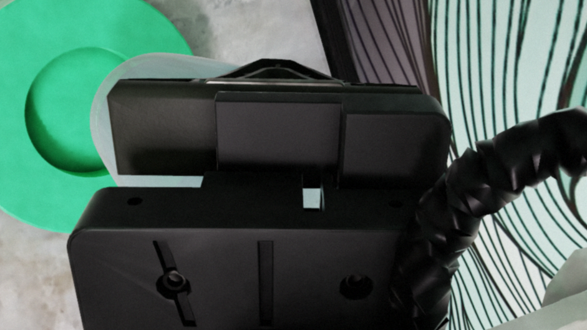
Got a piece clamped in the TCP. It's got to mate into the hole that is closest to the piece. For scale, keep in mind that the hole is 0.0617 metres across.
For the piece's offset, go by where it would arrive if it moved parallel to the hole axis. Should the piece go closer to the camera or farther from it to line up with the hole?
Closer

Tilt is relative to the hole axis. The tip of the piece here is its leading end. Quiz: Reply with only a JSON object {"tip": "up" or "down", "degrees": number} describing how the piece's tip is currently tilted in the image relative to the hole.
{"tip": "up", "degrees": 9}

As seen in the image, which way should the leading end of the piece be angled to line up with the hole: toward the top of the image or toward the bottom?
bottom

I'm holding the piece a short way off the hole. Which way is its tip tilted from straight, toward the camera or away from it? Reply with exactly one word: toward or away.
toward

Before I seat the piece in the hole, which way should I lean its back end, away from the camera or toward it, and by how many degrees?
Toward the camera, by 5 degrees.

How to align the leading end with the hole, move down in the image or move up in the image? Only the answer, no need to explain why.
down
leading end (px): [151, 114]
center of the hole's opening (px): [95, 113]
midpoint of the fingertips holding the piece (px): [277, 180]
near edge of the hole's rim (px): [28, 91]
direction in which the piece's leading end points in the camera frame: [-0.65, -0.35, 0.67]
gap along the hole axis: 30 mm
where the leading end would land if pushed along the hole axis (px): [123, 105]
